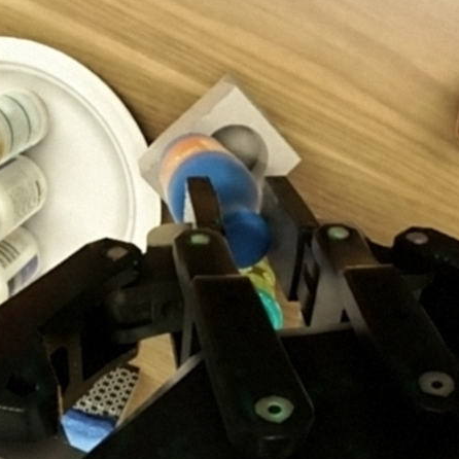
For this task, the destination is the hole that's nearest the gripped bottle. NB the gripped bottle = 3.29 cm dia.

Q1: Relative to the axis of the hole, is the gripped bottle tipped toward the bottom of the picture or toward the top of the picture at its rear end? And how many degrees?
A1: Up, 1°
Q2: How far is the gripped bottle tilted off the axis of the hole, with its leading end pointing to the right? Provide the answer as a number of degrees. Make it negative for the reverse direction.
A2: 0
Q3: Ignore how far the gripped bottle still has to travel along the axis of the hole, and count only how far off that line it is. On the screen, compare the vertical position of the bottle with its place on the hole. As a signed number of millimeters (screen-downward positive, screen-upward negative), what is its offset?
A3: +0.9 mm
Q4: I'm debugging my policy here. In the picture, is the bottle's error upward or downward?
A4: Downward
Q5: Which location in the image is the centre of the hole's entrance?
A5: (234, 158)
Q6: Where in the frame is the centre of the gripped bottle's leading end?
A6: (193, 167)
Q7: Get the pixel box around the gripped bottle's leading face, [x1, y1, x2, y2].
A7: [157, 132, 228, 202]
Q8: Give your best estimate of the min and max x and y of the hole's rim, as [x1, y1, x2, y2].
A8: [200, 124, 268, 192]
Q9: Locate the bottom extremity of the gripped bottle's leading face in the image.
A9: (192, 202)
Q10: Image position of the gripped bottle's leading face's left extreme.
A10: (157, 167)
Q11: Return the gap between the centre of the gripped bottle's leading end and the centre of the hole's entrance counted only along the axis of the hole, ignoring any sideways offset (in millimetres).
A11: 14.8 mm
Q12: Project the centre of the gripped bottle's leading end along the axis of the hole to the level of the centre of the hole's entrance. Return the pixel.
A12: (189, 161)
